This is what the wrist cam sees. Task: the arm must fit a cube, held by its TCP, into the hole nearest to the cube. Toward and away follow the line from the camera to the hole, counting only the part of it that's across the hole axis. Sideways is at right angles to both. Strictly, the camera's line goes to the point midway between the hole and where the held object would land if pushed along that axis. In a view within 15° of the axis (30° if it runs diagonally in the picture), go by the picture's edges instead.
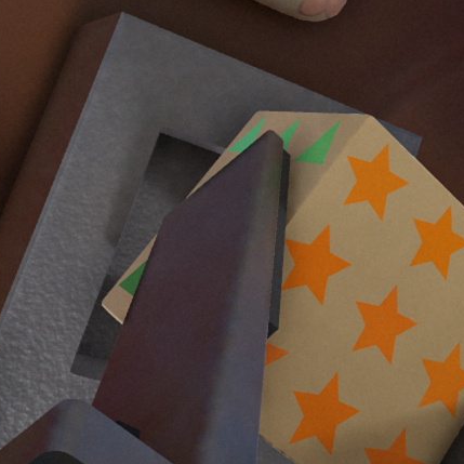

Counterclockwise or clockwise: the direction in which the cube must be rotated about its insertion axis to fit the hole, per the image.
counterclockwise

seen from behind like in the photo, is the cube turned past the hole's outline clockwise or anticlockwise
clockwise

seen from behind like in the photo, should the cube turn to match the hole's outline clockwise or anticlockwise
anticlockwise

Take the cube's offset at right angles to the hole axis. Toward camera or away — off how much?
2 mm away from the camera.

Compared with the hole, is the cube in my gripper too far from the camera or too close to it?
It's too far from the camera.

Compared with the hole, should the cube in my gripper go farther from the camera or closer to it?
It should go closer to the camera.

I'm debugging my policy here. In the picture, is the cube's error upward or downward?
Upward

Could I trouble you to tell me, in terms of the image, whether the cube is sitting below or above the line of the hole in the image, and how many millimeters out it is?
Above, 5 mm

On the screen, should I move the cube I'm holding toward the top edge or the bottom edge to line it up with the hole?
bottom
